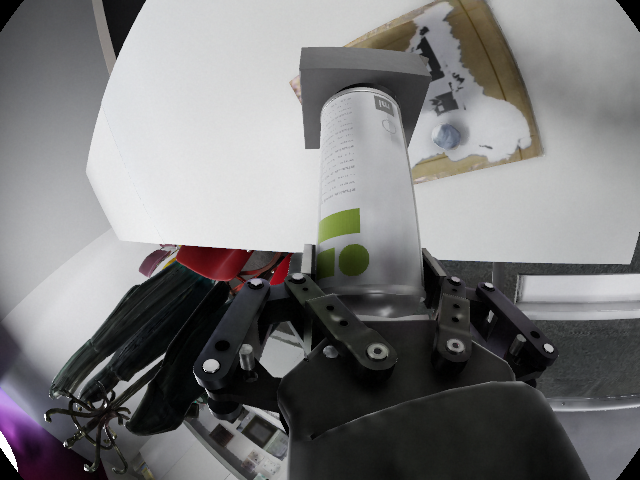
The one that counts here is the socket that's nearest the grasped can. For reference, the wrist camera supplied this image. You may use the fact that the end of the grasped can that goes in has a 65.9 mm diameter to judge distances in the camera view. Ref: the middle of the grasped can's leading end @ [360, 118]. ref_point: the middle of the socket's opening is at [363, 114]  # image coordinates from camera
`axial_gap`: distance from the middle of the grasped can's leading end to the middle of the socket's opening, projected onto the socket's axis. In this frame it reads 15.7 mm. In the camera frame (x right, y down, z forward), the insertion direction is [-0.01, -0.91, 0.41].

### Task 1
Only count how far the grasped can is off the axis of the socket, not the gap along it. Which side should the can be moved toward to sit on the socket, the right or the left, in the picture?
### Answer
right
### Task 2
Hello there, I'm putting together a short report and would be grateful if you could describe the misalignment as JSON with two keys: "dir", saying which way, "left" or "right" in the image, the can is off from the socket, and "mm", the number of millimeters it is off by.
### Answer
{"dir": "left", "mm": 3.2}
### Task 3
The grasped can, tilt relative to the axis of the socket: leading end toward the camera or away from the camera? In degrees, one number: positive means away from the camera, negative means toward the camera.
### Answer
-3
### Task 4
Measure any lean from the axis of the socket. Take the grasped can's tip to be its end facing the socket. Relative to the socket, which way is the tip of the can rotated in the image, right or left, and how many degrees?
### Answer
Right, 3 degrees
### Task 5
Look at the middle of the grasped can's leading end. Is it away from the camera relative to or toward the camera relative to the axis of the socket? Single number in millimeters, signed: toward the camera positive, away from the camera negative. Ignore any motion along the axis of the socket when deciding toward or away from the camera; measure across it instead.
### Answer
8.2
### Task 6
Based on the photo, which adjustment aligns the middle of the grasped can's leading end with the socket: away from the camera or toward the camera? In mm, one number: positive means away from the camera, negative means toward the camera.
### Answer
8.2
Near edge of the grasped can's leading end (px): [354, 87]
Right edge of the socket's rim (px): [401, 109]
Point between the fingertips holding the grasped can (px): [364, 255]
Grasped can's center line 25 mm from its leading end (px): [362, 140]
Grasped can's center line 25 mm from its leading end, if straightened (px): [364, 139]
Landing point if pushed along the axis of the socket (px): [358, 107]
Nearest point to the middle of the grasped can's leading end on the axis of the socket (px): [365, 125]
